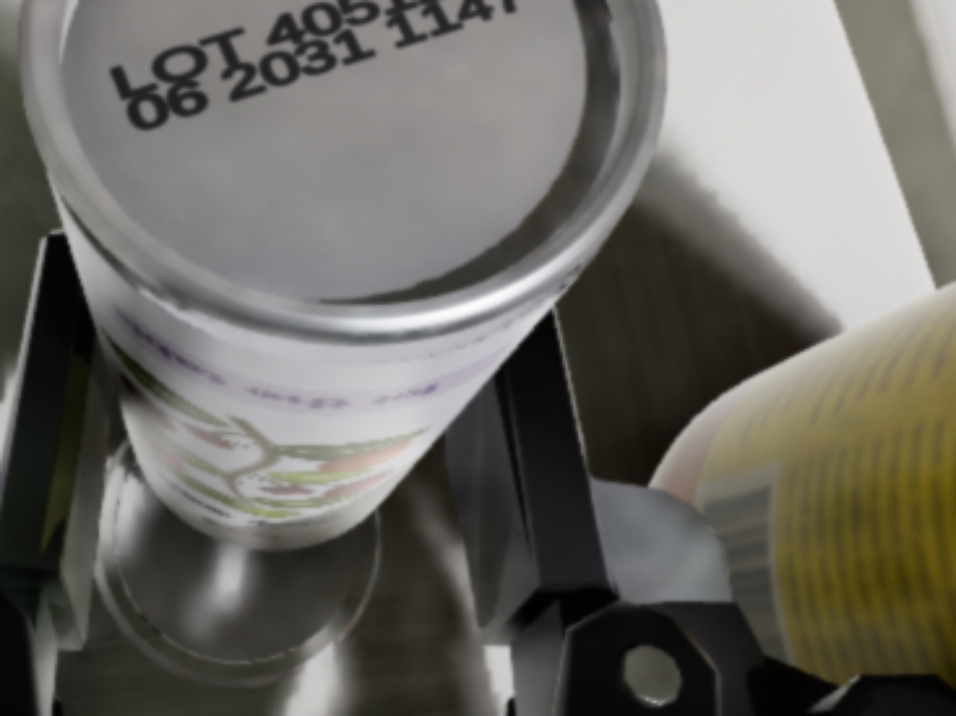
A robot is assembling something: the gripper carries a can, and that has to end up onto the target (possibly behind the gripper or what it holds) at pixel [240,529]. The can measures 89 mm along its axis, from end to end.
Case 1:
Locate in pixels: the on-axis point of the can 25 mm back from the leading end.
(283, 348)

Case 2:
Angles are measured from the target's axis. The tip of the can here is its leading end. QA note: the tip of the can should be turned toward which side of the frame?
Left

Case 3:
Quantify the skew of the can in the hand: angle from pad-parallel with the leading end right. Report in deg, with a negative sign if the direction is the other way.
0

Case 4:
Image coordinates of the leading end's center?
(272, 402)

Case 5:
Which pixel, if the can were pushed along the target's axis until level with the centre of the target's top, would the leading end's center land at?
(269, 406)

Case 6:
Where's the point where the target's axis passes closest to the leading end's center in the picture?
(243, 527)

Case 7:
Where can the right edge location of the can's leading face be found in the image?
(415, 404)

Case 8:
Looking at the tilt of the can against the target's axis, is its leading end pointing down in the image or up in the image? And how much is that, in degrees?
1° down

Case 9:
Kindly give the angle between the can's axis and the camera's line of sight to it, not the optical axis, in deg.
15

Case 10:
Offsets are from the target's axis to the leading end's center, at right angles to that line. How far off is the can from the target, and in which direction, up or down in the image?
17 mm up

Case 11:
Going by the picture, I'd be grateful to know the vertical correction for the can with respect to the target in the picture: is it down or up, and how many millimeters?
Down, 17 mm

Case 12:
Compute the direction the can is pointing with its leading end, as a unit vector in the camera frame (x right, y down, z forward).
[-0.05, 0.37, 0.93]

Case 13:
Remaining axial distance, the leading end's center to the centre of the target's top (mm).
Hard to tell when looking along the axis: roughly 0 to 8 mm. A side view would settle it.

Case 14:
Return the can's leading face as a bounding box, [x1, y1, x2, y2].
[127, 268, 414, 550]

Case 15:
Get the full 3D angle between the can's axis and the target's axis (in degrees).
6
